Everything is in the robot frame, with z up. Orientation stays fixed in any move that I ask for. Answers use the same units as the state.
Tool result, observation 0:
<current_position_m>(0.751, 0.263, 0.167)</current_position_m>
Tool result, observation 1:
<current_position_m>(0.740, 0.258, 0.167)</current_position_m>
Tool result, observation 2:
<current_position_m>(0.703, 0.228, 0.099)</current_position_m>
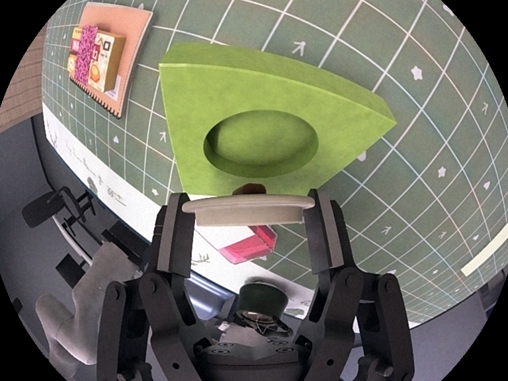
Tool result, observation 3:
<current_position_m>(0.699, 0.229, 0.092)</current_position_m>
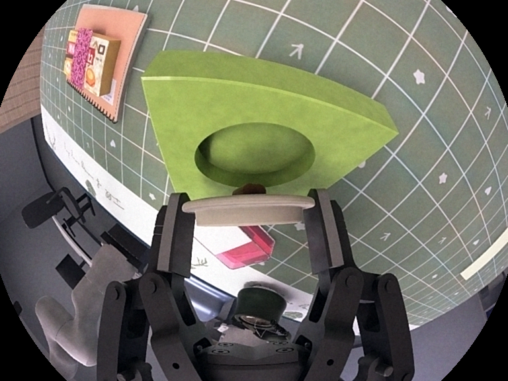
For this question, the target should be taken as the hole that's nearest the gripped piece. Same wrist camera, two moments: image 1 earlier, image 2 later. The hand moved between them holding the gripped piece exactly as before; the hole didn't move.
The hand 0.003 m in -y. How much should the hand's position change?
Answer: (0.000, -0.003, 0.000)
